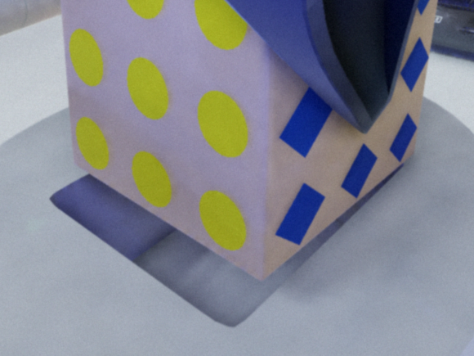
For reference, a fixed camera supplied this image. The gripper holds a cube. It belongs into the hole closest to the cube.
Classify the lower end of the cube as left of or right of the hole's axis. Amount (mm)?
Right, 4.4 mm
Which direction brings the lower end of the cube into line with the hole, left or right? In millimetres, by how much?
Left, 4.4 mm
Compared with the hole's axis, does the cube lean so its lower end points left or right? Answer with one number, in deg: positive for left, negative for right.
5
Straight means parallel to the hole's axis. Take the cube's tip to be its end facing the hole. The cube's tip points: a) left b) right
a
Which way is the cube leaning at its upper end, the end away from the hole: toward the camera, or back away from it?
Back away from it
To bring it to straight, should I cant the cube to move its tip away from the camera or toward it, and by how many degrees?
Tip away from the camera, 3°
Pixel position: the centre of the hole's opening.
[240, 177]
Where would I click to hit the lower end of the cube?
[258, 161]
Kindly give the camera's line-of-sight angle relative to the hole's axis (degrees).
53 deg
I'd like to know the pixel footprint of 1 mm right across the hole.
4.3
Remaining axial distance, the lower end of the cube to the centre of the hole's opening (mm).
4.1 mm
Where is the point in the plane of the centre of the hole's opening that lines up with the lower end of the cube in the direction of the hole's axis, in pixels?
[259, 175]
